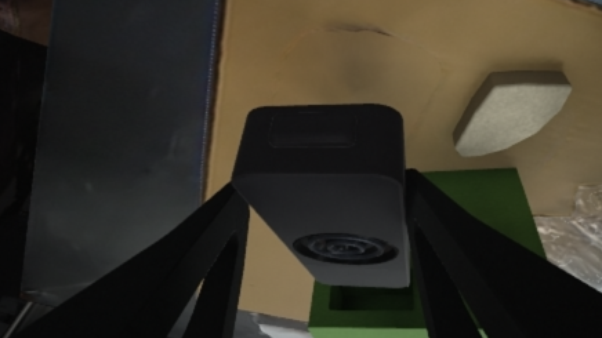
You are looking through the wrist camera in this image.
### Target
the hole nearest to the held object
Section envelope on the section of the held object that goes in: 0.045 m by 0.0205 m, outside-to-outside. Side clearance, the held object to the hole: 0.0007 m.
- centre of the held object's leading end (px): (365, 264)
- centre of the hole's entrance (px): (371, 288)
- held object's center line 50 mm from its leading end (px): (351, 234)
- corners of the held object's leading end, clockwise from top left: (330, 243), (402, 245), (403, 288), (326, 285)
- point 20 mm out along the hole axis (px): (366, 271)
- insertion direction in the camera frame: [0.16, 0.78, 0.61]
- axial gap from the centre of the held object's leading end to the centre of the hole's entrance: 30 mm
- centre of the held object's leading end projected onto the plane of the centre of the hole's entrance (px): (372, 291)
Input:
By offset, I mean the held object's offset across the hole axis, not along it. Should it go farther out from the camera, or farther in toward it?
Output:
Farther out from the camera, 2 mm.
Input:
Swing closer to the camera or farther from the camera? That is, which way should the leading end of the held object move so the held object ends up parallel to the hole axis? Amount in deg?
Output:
closer, 13.7°
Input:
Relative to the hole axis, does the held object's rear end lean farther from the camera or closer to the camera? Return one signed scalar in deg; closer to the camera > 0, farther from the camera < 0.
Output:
13.7
